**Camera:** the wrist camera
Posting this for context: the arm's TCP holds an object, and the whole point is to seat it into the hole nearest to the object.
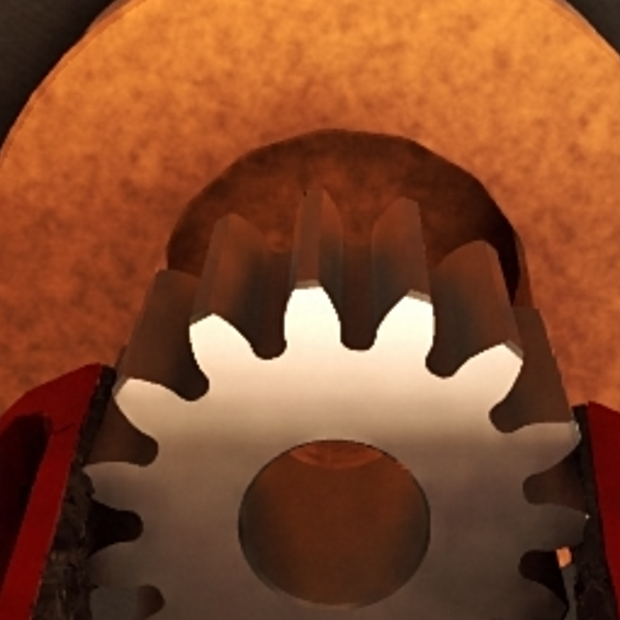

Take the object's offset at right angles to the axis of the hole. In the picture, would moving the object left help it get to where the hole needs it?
No

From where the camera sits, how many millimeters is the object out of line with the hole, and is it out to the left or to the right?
1 mm, to the left

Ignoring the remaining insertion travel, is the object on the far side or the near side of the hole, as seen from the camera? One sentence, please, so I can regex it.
It is on the near side.

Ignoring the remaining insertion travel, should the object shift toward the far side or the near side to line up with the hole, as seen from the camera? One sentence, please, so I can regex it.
It should shift toward the far side.
